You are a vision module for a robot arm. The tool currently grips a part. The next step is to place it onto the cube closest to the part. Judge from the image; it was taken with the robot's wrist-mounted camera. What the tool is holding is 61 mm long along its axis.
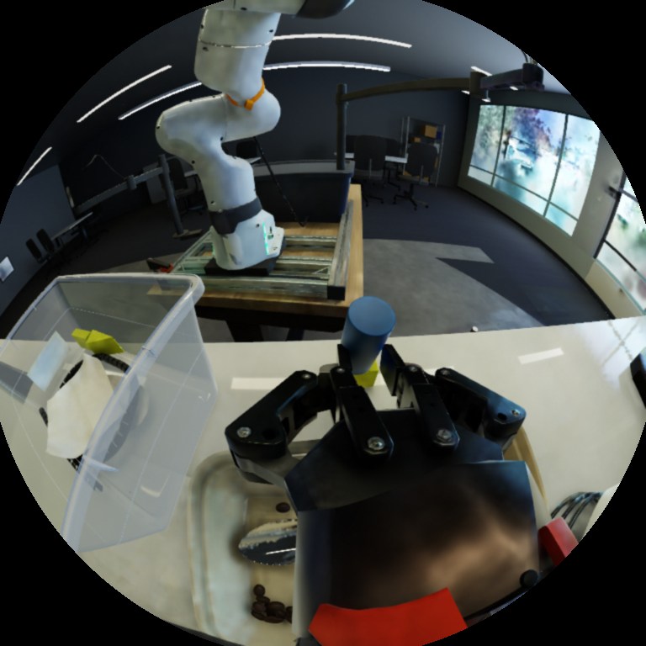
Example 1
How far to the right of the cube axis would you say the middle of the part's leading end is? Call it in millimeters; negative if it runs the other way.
-3.6
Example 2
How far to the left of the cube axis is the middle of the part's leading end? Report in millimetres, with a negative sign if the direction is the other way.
+3.6
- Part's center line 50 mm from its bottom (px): (369, 325)
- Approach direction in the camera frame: [0.01, 0.70, 0.72]
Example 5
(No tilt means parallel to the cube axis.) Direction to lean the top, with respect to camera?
Away from the camera.
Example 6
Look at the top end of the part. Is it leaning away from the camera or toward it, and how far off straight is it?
Toward the camera, 9 degrees
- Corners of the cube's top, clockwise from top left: (340, 347), (371, 344), (379, 370), (346, 374)
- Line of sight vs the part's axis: 27°
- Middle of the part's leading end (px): (355, 358)
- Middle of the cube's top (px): (359, 358)
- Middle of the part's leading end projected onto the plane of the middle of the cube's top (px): (354, 362)
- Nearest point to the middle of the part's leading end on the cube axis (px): (360, 354)
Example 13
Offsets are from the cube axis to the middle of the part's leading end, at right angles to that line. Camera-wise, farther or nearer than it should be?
Nearer
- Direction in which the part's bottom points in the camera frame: [-0.06, 0.55, 0.83]
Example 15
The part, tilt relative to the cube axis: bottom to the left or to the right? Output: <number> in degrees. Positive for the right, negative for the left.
-7
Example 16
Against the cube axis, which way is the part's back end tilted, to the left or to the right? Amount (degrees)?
Right, 7°
